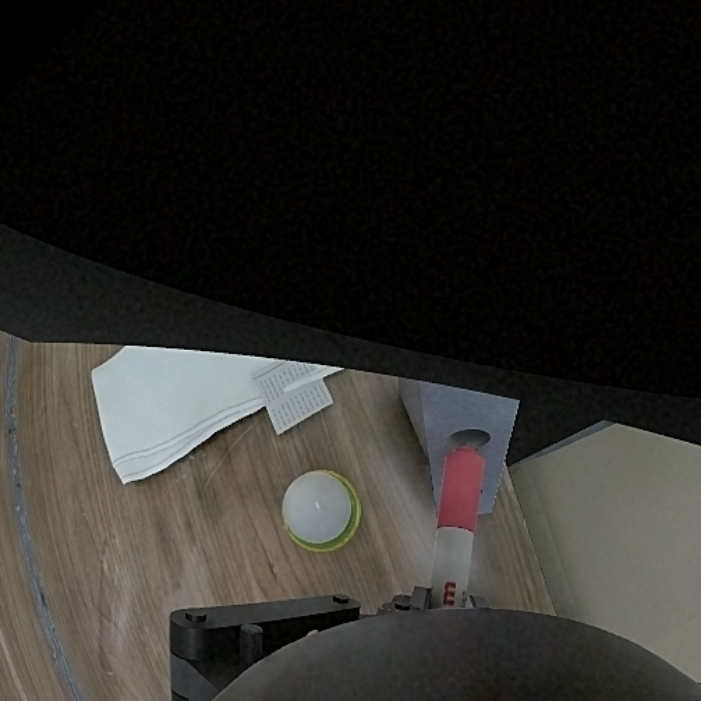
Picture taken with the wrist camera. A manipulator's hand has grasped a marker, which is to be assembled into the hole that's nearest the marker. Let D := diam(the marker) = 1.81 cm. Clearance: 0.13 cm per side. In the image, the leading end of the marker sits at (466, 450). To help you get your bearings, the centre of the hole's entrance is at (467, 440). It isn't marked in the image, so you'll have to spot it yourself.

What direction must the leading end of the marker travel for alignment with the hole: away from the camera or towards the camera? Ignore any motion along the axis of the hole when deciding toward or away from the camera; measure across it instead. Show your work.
Leading end at (466, 450), hole at (467, 440)
Gap along the axis ≈ 3.1 mm
Pushed straight in, it lands at (465, 444)
Its miss has a component of 4.1 px away from the camera
Scale that way ≈ 0.98 px/mm
Offset = 4.1 / 0.98 = 4.2 mm
So: towards
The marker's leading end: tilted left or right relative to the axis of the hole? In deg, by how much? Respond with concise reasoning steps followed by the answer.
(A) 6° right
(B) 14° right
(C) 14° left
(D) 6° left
Leading end at (466, 450)
50 mm back along its center line: (452, 558)
If it were straight, that would be at (481, 558)
The difference has a component of 29.1 px left
At about 2.38 px/mm, that's 29.1 / 2.38 = 12.2 mm
Its rear end leans asin(12.2 / 50) = 14° that way, so its leading end points right
So: B
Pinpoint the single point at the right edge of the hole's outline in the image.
(490, 437)
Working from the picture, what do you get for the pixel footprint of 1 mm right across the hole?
2.2
